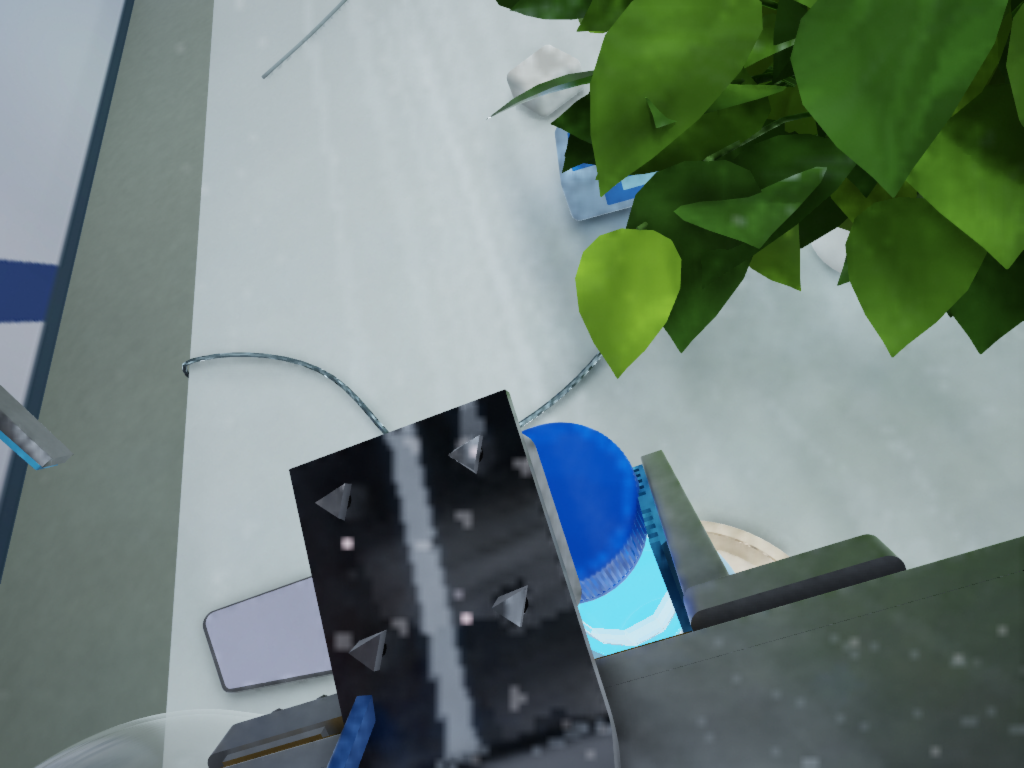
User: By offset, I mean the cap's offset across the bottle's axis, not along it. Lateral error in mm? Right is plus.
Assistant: -6.2 mm

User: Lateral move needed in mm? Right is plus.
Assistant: 6.2 mm

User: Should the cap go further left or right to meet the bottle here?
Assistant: right

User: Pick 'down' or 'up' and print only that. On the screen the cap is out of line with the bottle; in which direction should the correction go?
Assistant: down

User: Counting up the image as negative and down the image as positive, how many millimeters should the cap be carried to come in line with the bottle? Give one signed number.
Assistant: +6.2 mm

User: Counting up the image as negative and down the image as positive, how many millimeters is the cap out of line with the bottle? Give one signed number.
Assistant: -6.2 mm
